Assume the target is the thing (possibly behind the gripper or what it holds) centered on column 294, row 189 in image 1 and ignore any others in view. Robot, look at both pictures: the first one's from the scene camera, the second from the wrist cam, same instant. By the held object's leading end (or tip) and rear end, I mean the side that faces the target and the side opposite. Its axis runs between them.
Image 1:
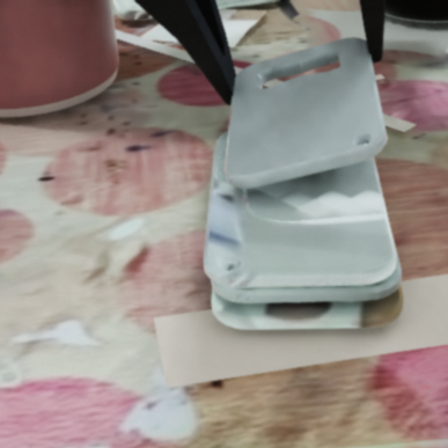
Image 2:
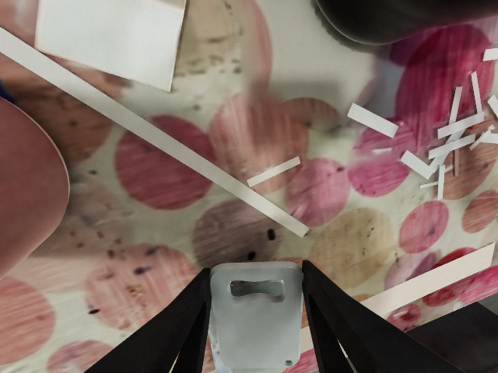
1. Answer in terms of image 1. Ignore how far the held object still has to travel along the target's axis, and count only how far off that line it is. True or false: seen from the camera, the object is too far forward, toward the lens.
False
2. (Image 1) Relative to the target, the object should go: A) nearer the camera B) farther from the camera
A
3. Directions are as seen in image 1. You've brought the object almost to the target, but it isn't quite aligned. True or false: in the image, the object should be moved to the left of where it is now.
True
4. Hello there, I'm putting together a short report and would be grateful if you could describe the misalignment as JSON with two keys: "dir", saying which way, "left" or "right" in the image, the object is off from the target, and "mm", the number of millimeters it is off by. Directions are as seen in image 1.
{"dir": "right", "mm": 2.3}
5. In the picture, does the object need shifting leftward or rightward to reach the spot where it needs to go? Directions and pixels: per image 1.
It needs shifting leftward.
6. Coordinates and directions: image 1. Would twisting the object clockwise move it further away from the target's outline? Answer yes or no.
Yes
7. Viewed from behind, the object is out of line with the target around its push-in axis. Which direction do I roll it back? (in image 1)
Counterclockwise
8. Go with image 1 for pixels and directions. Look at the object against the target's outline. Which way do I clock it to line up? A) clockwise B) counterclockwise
B
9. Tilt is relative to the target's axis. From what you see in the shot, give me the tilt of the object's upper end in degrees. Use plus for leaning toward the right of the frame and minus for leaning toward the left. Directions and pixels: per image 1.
-14°
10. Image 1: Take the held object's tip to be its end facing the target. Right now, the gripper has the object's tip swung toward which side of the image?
Right
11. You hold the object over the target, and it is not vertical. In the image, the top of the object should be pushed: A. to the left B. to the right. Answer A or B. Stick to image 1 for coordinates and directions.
B
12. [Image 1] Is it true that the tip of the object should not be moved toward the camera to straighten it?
No
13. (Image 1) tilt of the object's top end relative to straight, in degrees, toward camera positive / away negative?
+2°
